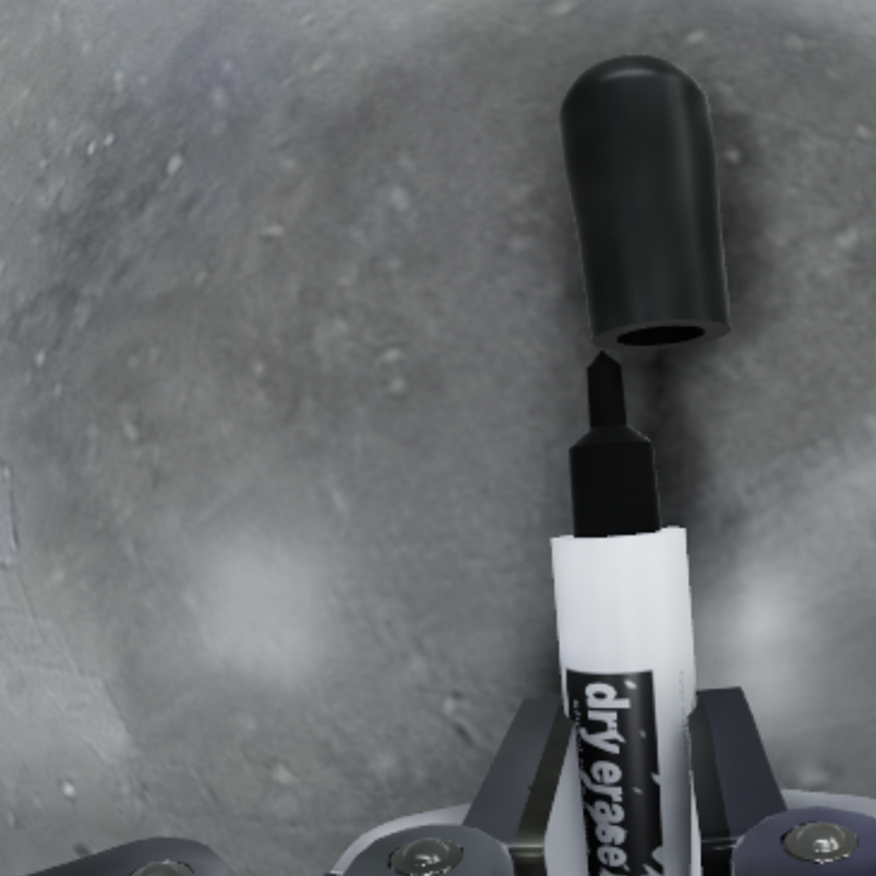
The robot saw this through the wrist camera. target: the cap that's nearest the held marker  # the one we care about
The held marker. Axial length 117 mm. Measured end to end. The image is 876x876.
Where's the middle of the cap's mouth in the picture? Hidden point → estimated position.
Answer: (660, 336)

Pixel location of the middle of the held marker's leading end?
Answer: (602, 349)

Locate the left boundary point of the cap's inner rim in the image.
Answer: (615, 340)

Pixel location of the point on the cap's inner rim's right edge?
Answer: (706, 332)

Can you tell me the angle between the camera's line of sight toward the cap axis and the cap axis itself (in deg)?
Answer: 78°

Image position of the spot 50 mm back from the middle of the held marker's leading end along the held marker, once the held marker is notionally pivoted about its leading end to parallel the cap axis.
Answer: (634, 776)

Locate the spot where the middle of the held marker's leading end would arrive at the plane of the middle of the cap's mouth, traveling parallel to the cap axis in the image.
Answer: (601, 338)

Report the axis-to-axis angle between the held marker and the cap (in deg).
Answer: 0°

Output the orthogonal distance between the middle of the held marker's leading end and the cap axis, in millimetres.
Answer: 7.1 mm
